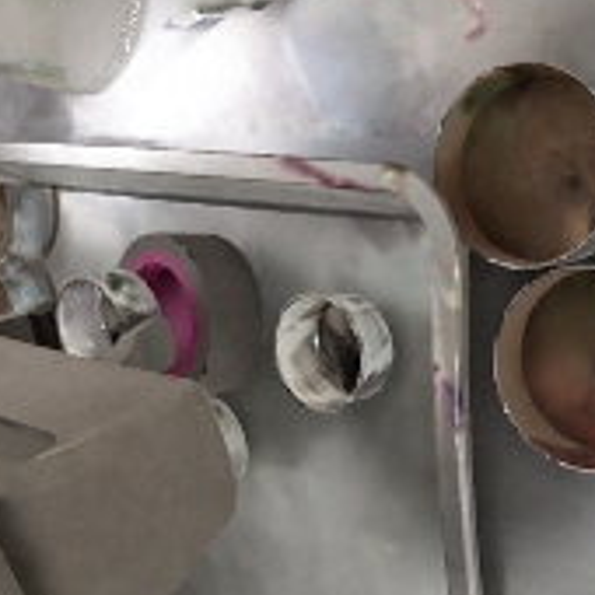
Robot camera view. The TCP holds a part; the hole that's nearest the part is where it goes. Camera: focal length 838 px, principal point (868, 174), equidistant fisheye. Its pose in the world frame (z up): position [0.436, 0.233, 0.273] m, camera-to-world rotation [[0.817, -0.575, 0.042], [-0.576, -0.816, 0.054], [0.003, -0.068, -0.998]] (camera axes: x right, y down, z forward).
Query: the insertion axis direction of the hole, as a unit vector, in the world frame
[0.00, 0.00, -1.00]
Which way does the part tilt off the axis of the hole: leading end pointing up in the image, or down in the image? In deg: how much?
up, 11.0°
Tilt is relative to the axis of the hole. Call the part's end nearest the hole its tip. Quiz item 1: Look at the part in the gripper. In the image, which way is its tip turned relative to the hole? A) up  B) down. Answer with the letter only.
A
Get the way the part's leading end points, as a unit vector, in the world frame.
[0.05, 0.19, -0.98]
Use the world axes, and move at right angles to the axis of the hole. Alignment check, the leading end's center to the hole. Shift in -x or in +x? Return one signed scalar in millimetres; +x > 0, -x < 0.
0
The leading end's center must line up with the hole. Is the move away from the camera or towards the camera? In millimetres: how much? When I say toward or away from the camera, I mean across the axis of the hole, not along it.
Can't tell exactly from this view: somewhere between 3 mm towards and 7 mm away. A closer look or another angle would help.
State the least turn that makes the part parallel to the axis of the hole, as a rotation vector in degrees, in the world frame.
[-11, 3, 0]
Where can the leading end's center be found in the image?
(131, 319)
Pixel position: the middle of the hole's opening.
(156, 317)
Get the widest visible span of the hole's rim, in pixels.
111 px
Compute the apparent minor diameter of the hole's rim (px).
64 px
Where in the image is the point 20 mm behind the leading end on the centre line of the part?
(97, 334)
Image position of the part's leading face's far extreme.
(102, 323)
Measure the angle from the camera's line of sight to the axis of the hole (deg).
48.7°
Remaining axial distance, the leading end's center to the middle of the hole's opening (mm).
14 mm
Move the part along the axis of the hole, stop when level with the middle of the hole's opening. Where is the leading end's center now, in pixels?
(156, 317)
